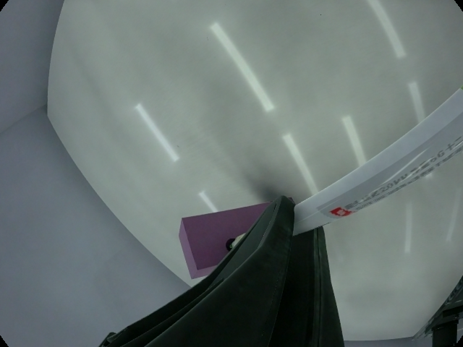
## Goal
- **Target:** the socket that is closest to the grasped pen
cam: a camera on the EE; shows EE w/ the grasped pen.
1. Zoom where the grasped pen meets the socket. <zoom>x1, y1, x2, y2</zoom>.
<zoom>190, 210, 290, 310</zoom>
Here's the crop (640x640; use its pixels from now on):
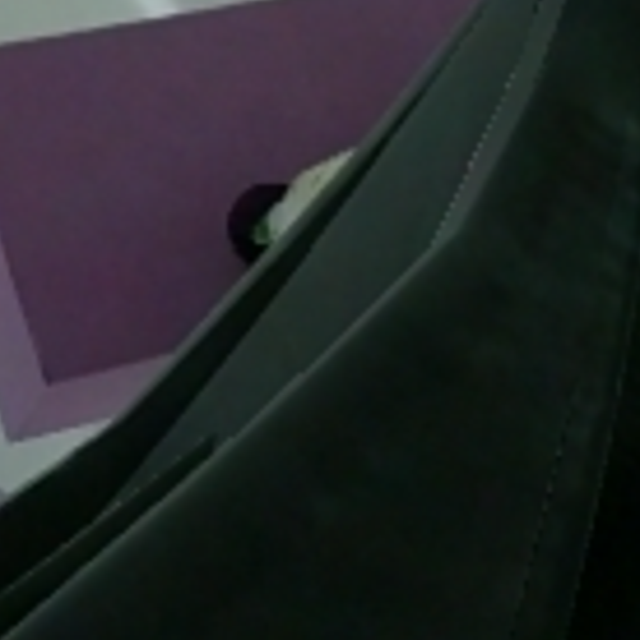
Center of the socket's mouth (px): [278, 229]
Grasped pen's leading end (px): [259, 234]
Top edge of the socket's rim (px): [277, 182]
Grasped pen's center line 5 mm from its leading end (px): [279, 227]
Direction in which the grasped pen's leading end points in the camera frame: [-0.39, 0.46, 0.80]
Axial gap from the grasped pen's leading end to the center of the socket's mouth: 0.6 mm
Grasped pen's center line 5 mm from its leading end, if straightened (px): [274, 217]
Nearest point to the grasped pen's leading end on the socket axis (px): [280, 227]
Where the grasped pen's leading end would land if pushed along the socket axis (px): [257, 236]
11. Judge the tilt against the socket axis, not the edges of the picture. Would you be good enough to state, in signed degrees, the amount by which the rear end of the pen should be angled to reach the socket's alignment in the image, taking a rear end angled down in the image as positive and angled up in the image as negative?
-12°
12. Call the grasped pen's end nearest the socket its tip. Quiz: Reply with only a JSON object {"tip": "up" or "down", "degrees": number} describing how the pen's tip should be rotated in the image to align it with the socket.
{"tip": "down", "degrees": 12}
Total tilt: 13°
